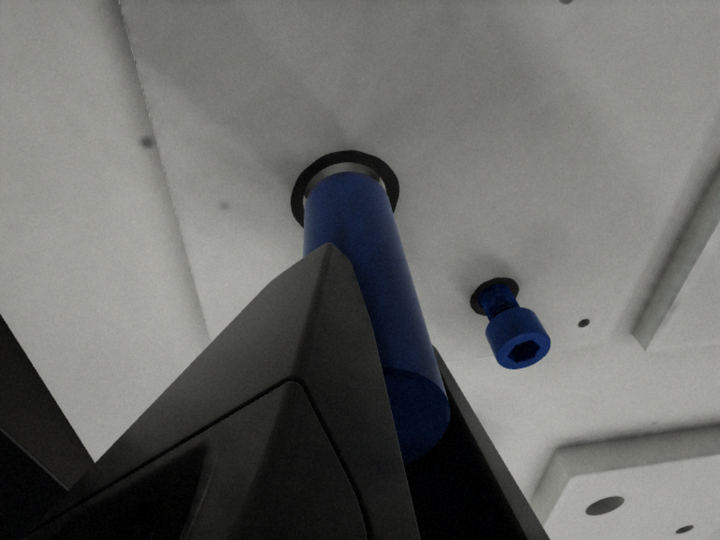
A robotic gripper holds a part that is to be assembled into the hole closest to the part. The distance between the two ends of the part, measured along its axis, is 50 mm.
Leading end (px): (347, 210)
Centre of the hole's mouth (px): (345, 200)
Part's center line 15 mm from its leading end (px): (352, 253)
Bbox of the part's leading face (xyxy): [304, 170, 389, 247]
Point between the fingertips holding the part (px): (342, 309)
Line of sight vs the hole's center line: 33°
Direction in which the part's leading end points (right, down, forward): [-0.08, -0.55, 0.83]
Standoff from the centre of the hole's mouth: 9 mm
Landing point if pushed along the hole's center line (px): (341, 187)
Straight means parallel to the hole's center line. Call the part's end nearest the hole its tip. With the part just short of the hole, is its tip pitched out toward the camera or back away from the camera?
Back away from the camera
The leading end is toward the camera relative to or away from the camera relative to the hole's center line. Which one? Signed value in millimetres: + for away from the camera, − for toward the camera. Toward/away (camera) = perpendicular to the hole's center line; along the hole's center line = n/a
-3
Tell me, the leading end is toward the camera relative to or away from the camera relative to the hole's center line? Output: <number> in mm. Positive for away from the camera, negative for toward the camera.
-3
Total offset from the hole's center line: 3 mm
